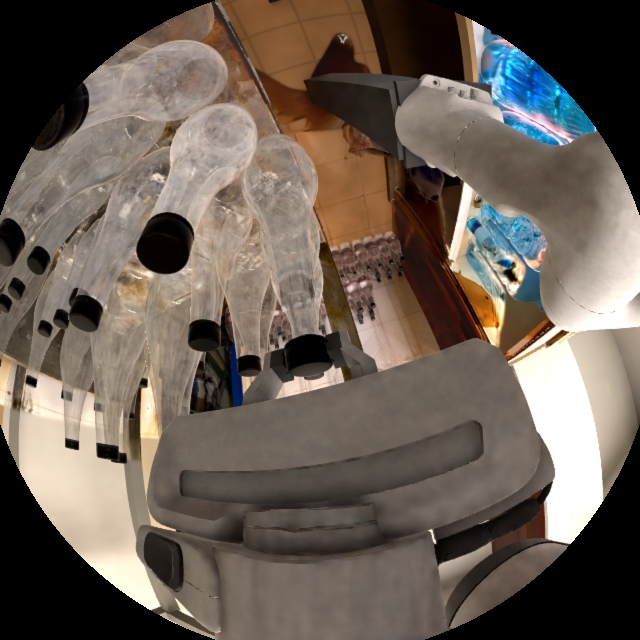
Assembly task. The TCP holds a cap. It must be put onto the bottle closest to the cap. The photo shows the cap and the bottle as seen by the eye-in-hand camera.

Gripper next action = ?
Move the cap 11.9 mm closer to the camera. Then slide it straight on.
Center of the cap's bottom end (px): (306, 345)
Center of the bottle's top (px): (297, 300)
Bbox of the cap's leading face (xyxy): [283, 334, 328, 354]
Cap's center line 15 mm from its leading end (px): (310, 366)
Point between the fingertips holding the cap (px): (308, 346)
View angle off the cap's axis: 65.5°
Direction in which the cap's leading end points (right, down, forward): [-0.19, -0.85, 0.50]
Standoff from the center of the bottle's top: 28.3 mm
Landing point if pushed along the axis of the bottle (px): (299, 309)
